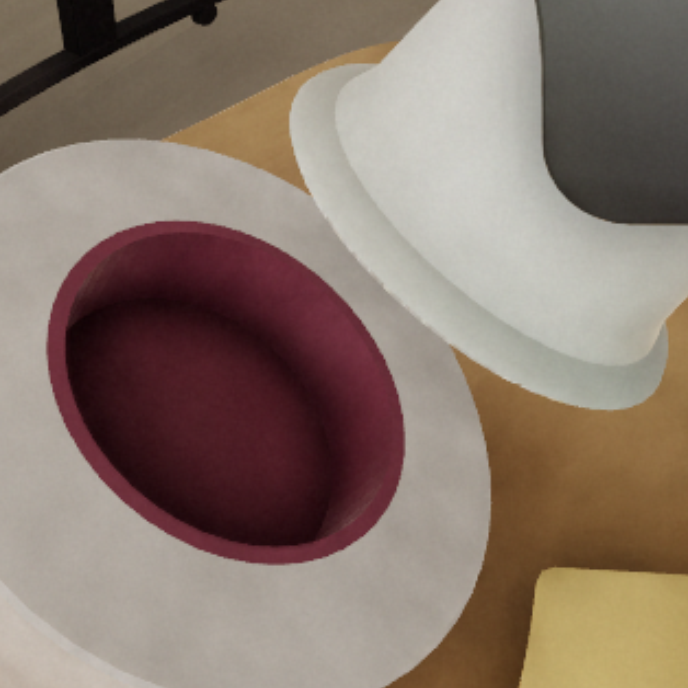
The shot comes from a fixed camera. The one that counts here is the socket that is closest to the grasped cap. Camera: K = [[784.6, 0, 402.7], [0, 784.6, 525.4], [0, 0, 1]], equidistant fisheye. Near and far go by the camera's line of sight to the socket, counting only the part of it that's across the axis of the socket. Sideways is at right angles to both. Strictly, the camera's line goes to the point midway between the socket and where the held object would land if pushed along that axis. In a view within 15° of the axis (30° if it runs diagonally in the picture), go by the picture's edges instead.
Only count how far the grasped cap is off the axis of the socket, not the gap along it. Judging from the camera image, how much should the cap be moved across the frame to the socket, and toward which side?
6 mm toward the left
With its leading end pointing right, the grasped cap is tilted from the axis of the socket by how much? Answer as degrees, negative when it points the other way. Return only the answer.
5
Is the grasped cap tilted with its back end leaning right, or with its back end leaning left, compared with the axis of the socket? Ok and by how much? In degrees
5° left
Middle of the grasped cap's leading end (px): (495, 220)
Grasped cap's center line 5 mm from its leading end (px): (532, 181)
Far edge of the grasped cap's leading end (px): (546, 163)
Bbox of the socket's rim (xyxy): [65, 233, 391, 545]
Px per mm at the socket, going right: 9.1
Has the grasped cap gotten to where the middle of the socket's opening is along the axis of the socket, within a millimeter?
No
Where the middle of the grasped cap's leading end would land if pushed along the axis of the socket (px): (292, 407)
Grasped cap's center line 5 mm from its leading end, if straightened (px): (536, 185)
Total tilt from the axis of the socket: 5°
